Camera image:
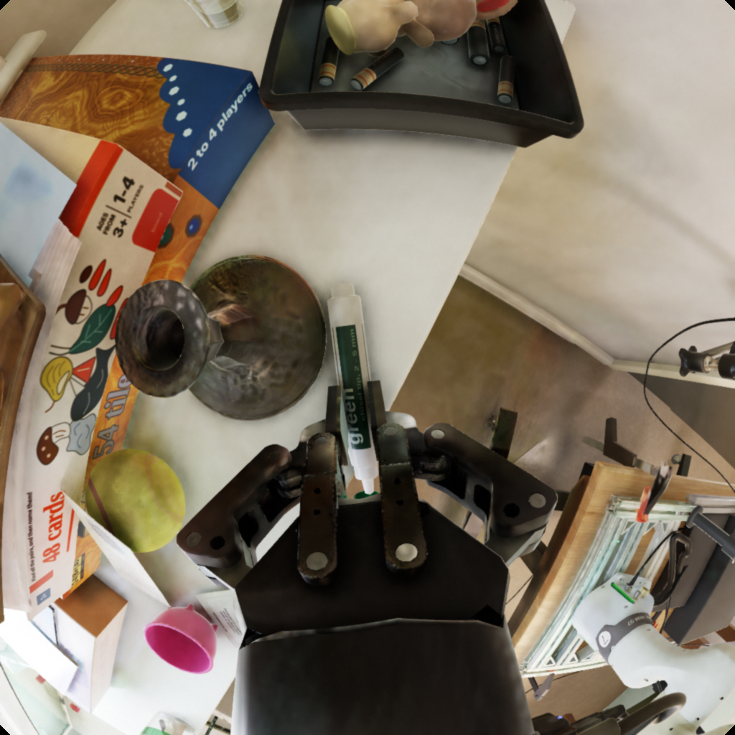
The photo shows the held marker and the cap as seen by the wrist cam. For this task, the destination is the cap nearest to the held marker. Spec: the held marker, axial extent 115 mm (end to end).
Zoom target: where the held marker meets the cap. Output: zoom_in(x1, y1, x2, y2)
zoom_in(310, 430, 410, 530)
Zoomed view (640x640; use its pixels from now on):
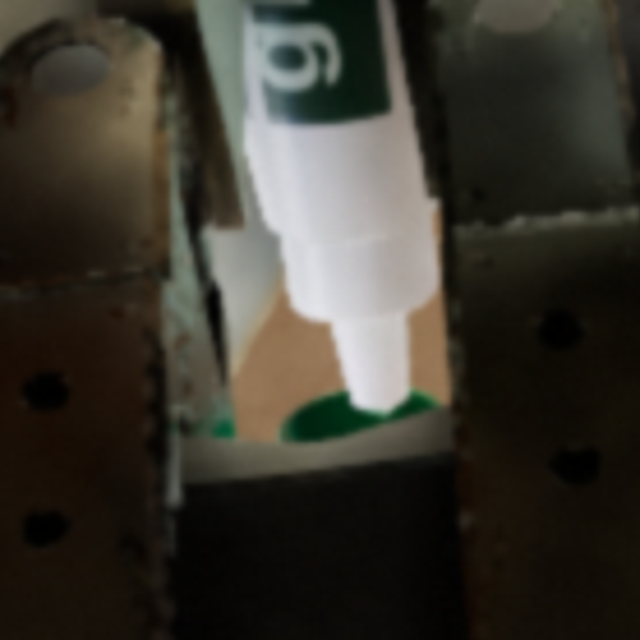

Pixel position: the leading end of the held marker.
(382, 416)

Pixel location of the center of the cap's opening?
(361, 420)

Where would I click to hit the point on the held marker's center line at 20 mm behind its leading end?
(354, 210)

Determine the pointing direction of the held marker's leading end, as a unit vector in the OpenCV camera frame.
[0.12, 0.99, 0.11]

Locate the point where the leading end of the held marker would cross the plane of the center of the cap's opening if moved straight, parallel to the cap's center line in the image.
(384, 429)
